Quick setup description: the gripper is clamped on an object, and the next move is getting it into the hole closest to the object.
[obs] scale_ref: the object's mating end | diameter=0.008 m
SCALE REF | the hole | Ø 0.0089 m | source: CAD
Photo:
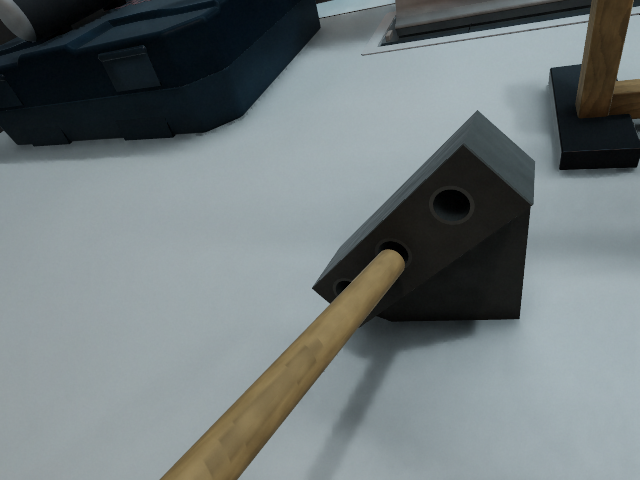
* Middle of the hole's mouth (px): (393, 254)
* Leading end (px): (392, 261)
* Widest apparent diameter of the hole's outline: 32 px
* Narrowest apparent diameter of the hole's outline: 24 px
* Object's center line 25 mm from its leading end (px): (351, 307)
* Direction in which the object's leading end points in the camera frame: [0.51, -0.38, 0.77]
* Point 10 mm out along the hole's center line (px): (382, 275)
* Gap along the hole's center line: 4.8 mm
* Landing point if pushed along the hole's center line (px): (397, 251)
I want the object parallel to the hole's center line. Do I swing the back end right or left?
Right
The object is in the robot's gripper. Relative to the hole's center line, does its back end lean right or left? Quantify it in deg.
9° left
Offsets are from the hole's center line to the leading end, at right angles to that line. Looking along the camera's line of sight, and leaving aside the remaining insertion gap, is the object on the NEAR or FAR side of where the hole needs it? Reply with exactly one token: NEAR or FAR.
NEAR
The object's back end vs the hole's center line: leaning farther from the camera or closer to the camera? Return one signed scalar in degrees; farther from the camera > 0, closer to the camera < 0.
-6
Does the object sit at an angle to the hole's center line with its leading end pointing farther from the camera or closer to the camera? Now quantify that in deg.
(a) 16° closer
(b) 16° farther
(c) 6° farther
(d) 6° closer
c
